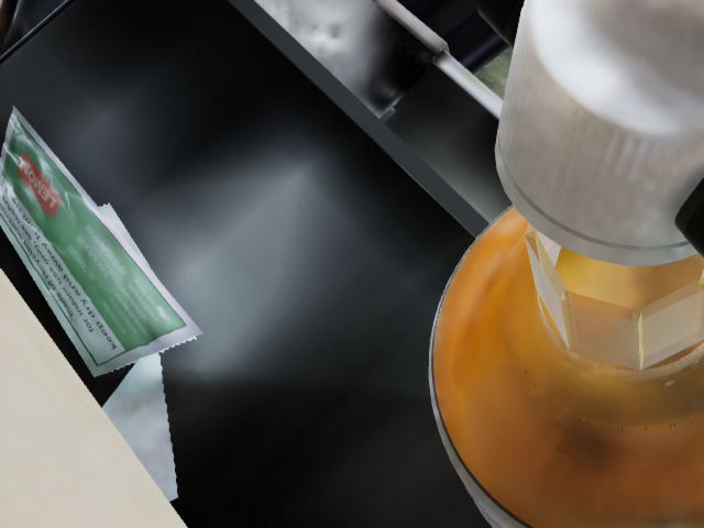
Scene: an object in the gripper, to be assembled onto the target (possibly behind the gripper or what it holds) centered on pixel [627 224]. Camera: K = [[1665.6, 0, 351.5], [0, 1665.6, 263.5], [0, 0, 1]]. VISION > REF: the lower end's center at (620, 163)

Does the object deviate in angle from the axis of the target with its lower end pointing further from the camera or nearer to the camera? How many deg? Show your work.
Lower end at (620, 163)
20 mm back along its center line: (655, 55)
If it were straight, that would be at (617, 92)
The difference has a component of 39.3 px further from the camera
At about 8.1 px/mm, that's 39.3 / 8.1 = 4.9 mm
Its top leans asin(4.9 / 20) = 14° that way, so its lower end points nearer to the camera
Final answer: 14 degrees nearer

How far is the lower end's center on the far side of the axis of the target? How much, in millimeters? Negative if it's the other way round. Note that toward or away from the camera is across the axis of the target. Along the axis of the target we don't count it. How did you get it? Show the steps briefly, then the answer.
Lower end at (620, 163), target at (627, 224)
Gap along the axis ≈ 7.4 mm
Pushed straight on, it lands at (621, 186)
Its miss has a component of 37.9 px further from the camera
Scale that way ≈ 7.41 px/mm
Offset = 37.9 / 7.41 = 5.1 mm
Final answer: 5.1

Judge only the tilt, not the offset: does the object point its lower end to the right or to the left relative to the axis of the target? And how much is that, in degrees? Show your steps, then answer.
Lower end at (620, 163)
20 mm back along its center line: (655, 55)
If it were straight, that would be at (617, 92)
The difference has a component of 39.6 px to the right
At about 9.12 px/mm, that's 39.6 / 9.12 = 4.3 mm
Its top leans asin(4.3 / 20) = 12° that way, so its lower end points to the left
Final answer: 12 degrees left

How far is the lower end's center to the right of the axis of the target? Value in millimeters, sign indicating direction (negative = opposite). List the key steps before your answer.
Lower end at (620, 163), target at (627, 224)
Gap along the axis ≈ 7.4 mm
Pushed straight on, it lands at (621, 186)
Its miss has a component of 4.8 px to the left
Scale that way ≈ 8.08 px/mm
Offset = 4.8 / 8.08 = 0.6 mm
Final answer: -0.6
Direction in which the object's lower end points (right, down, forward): [-0.06, 0.56, 0.83]
